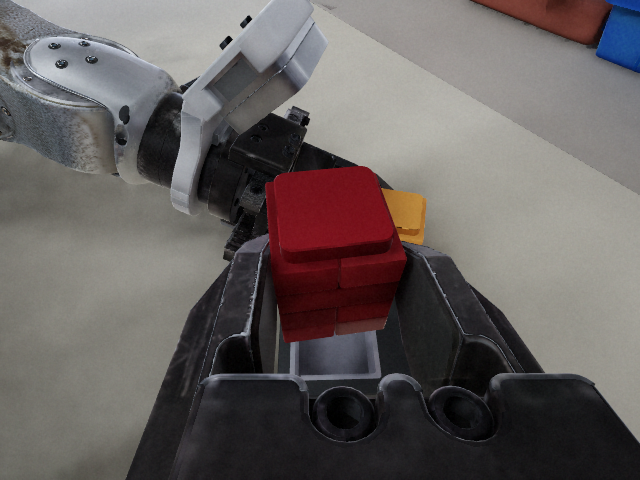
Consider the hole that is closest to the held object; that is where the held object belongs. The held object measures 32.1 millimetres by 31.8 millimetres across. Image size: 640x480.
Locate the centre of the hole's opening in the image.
(333, 336)

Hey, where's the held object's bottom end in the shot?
(327, 293)

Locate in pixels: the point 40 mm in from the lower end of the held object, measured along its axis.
(330, 212)

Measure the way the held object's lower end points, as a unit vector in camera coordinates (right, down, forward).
[0.00, 0.63, 0.78]

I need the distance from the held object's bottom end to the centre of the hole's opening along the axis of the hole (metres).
0.0414 m

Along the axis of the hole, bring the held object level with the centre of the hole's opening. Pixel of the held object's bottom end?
(327, 341)

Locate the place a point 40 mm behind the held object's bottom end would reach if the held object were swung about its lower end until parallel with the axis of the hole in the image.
(326, 213)

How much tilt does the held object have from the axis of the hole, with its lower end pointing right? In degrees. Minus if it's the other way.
-1

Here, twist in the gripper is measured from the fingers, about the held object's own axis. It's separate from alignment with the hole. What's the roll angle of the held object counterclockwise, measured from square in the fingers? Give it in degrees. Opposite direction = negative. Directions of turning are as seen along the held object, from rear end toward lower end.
8

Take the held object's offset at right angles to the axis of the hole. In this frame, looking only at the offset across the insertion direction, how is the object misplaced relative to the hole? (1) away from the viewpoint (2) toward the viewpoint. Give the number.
2

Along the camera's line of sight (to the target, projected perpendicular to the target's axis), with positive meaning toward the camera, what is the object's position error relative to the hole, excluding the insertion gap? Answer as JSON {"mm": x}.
{"mm": 2.6}

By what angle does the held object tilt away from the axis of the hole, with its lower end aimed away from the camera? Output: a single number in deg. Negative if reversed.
0

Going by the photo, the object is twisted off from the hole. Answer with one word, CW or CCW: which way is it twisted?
CCW

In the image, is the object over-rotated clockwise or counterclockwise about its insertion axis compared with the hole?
counterclockwise
